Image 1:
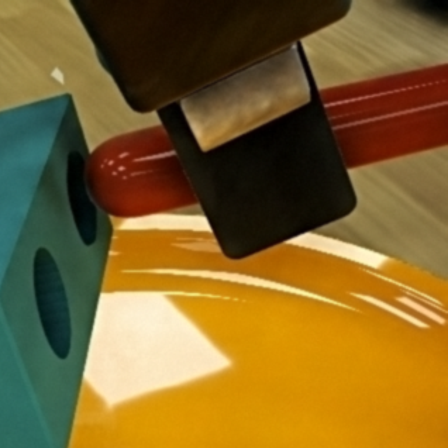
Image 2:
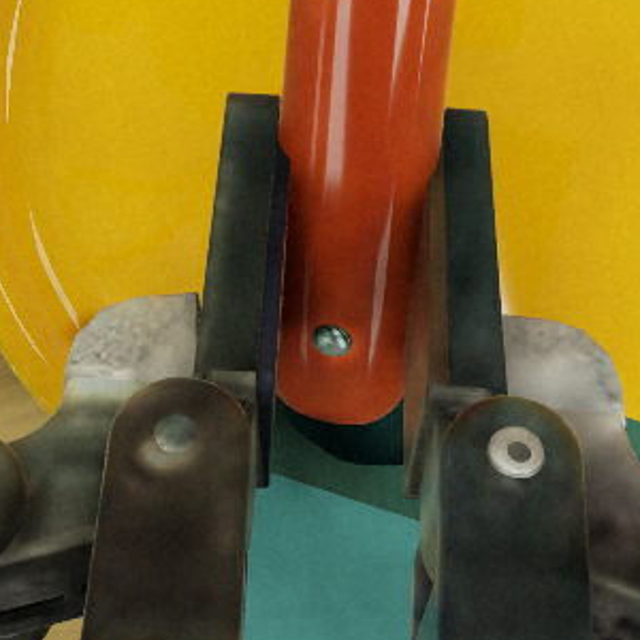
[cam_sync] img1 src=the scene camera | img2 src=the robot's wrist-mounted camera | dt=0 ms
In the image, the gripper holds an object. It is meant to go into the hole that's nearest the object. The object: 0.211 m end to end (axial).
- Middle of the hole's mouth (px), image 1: [82, 197]
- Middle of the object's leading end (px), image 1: [85, 185]
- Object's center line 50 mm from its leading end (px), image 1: [392, 115]
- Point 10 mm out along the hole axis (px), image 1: [142, 183]
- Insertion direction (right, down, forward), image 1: [-0.93, 0.18, 0.32]
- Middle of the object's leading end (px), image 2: [334, 407]
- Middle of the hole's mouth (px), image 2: [357, 412]
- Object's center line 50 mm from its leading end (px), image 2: [366, 47]
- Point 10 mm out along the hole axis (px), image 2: [379, 363]
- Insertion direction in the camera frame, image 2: [-0.24, 0.66, 0.71]
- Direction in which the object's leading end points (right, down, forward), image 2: [-0.05, 0.77, 0.63]
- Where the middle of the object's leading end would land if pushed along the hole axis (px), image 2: [333, 409]
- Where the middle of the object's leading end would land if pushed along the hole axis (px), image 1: [83, 186]
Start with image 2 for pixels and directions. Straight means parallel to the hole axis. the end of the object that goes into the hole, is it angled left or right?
right
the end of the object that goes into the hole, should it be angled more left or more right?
left
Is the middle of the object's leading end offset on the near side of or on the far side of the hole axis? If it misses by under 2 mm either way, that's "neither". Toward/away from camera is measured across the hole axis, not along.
neither
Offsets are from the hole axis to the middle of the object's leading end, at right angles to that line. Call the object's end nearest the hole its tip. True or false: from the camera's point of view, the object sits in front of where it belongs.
True
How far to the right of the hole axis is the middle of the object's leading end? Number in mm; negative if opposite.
-2.8
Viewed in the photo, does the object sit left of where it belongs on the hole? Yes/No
Yes
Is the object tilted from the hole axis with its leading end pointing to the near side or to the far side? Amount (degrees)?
Near side, 4 degrees
